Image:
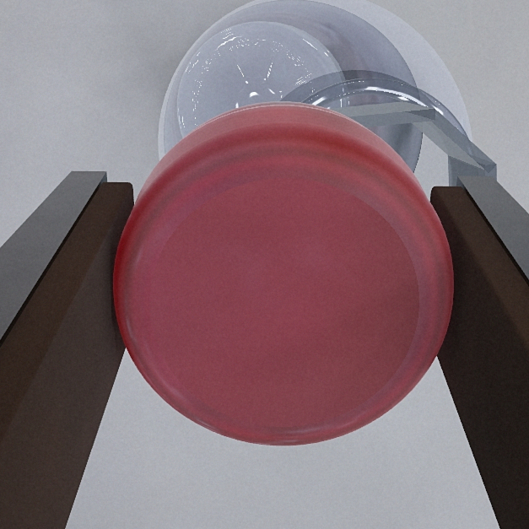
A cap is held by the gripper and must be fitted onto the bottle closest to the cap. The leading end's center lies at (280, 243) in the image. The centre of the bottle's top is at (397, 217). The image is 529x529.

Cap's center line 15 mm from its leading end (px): (282, 295)
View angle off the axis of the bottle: 19°
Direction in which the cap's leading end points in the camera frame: [0.00, -0.30, 0.95]
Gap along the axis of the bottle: 6.1 mm
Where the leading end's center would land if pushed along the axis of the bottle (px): (275, 230)
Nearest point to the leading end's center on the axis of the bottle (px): (410, 228)

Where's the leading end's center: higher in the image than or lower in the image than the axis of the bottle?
Lower

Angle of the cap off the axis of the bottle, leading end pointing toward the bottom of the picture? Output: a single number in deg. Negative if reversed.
-5

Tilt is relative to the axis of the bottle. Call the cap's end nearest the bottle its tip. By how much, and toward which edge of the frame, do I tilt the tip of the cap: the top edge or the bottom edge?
5° toward the bottom edge

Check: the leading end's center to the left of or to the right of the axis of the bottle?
Left

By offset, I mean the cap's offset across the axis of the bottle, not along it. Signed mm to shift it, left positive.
-14.8 mm

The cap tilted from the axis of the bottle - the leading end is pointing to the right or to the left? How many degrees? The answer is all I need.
Right, 5°

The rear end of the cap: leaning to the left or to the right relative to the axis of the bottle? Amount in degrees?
Left, 5°
